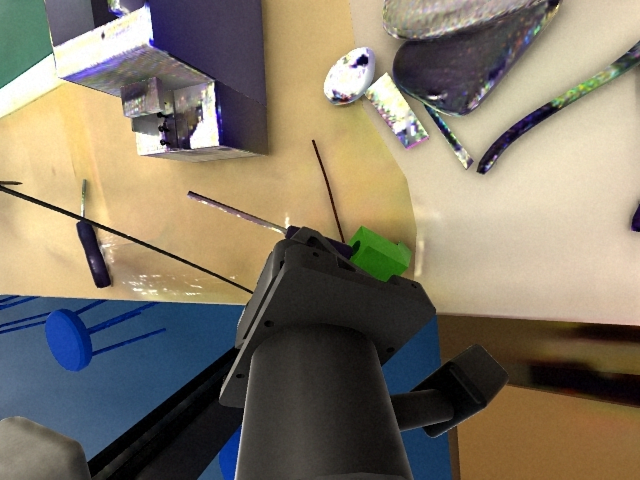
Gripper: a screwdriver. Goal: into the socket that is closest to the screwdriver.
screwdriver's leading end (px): [350, 254]
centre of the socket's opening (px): [355, 248]
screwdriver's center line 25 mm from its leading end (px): [323, 244]
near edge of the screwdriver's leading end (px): [353, 255]
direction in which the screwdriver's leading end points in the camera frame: [0.91, 0.33, 0.27]
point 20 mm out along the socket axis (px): [334, 237]
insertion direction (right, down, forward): [0.86, 0.44, 0.26]
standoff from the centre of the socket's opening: 2 mm
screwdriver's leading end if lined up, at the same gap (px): [353, 247]
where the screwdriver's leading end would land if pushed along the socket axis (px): [352, 254]
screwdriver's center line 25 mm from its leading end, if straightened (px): [324, 240]
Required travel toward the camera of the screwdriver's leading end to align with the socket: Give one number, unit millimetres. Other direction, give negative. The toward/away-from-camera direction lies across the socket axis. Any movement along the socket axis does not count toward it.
-1
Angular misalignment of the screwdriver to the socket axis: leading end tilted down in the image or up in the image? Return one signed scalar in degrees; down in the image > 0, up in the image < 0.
-7
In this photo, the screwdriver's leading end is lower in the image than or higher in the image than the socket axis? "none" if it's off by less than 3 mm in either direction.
lower
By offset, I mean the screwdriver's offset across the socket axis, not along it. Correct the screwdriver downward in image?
No
